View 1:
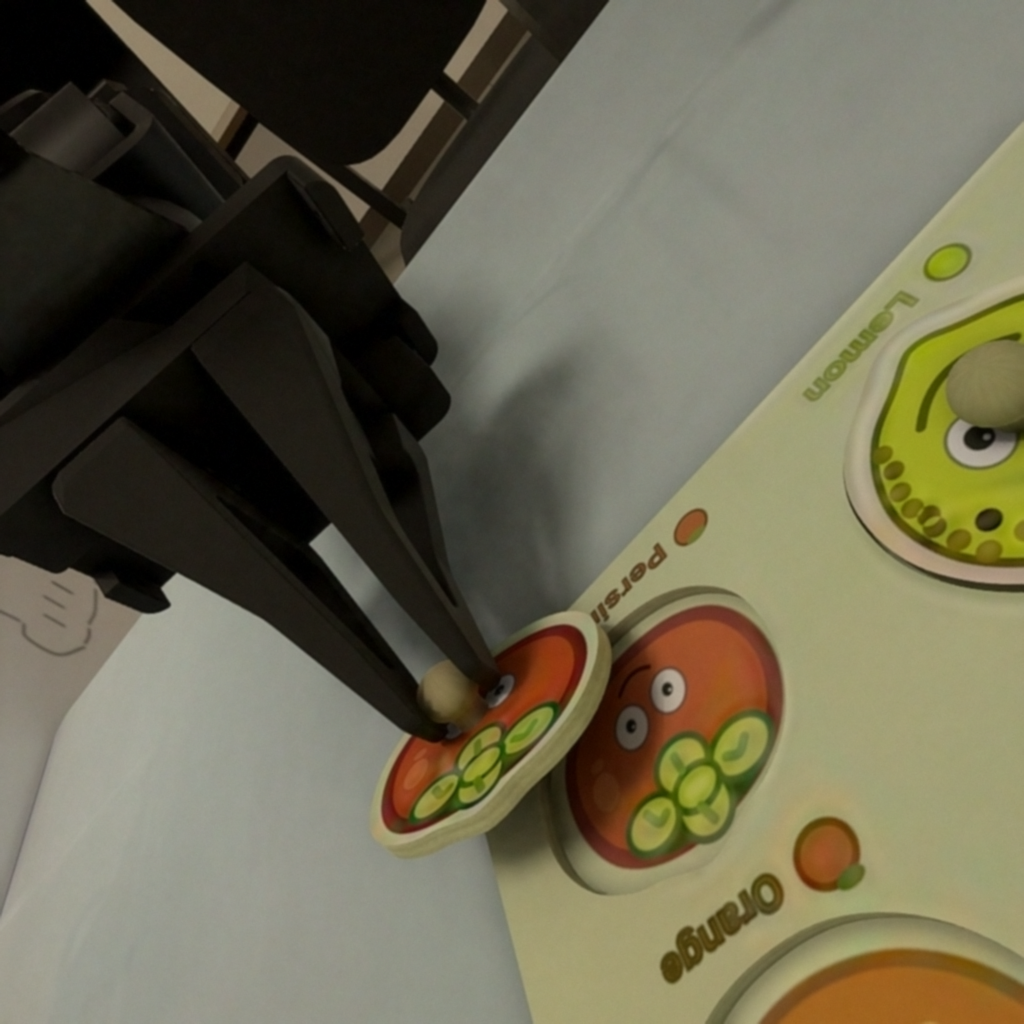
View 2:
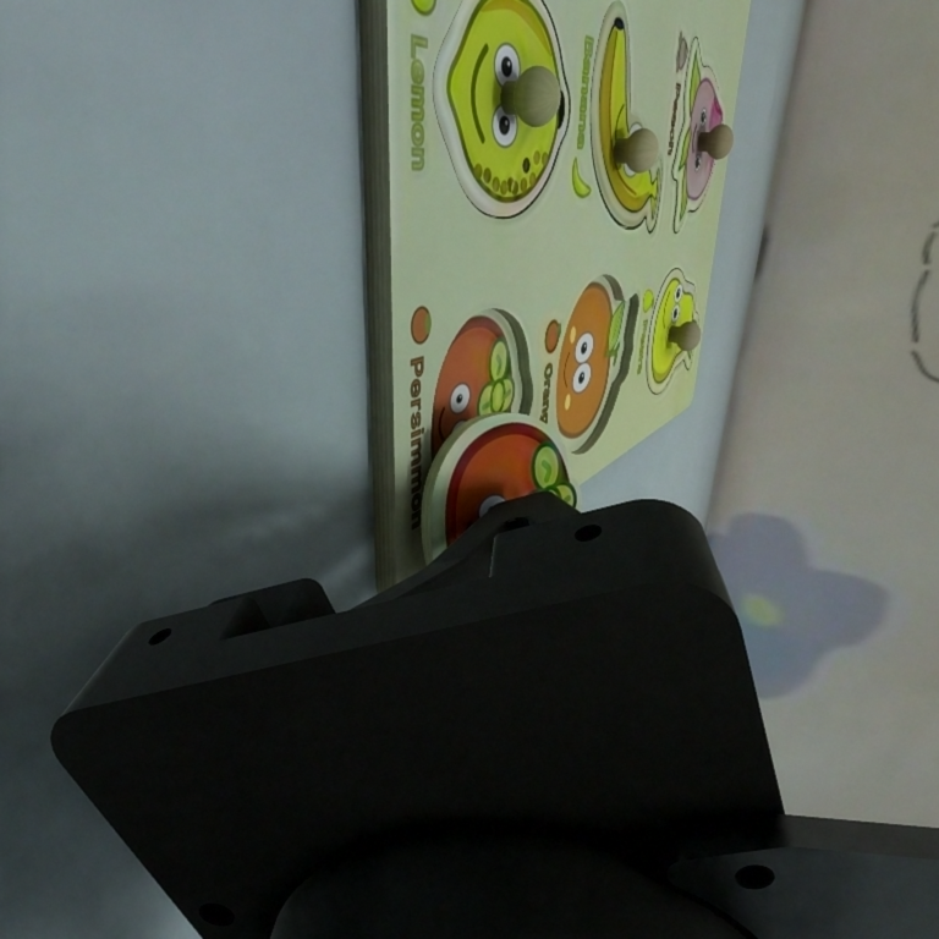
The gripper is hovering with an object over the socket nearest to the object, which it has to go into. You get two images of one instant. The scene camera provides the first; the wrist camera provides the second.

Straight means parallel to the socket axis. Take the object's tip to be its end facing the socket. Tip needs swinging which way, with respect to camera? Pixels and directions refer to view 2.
Toward the camera.
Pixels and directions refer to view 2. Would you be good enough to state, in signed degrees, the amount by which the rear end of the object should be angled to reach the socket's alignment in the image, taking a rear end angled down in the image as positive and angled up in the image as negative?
+2°
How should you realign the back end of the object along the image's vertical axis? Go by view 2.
Tilt it down
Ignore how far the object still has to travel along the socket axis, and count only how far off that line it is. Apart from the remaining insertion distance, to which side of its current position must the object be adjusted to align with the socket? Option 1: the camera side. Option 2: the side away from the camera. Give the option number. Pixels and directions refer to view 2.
2
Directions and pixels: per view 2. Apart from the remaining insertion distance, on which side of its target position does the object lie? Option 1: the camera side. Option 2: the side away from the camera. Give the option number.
1
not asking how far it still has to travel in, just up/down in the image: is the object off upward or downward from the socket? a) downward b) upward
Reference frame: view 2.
a
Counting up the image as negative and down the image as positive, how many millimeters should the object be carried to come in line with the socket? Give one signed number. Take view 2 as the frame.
-24 mm
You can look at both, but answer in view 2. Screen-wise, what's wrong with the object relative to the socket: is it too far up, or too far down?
It's too far down on the screen.
